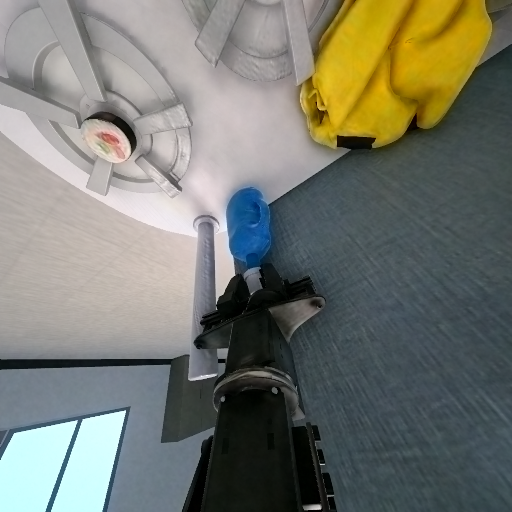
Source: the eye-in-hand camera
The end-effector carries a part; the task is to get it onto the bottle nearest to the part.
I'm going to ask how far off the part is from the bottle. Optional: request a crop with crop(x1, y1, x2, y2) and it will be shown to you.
crop(200, 220, 300, 320)
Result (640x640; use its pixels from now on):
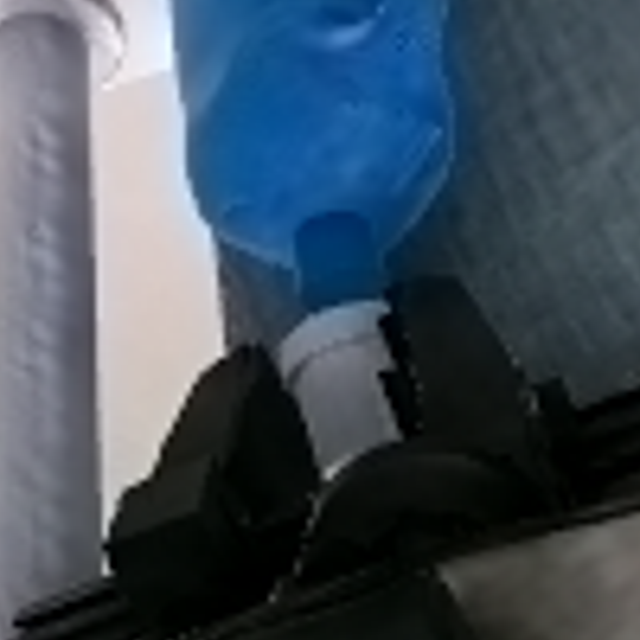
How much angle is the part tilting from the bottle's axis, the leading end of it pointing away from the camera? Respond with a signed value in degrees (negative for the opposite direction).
-3
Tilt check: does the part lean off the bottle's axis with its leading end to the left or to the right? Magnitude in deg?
left, 3 deg
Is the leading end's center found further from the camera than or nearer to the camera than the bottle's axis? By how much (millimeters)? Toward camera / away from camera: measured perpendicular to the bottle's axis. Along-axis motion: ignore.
further, 3 mm
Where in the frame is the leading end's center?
(353, 340)
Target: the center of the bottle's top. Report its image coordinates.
(343, 294)
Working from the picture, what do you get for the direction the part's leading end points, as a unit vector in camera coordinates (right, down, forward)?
[-0.22, -0.80, 0.56]
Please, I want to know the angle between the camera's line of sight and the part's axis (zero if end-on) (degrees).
62 deg
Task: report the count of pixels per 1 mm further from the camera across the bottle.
3.3
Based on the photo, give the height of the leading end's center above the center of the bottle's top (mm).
8 mm
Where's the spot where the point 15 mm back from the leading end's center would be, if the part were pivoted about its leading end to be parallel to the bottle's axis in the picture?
(367, 418)
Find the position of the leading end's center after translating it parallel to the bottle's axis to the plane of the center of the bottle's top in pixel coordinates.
(345, 302)
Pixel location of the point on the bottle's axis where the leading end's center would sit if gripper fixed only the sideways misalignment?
(351, 332)
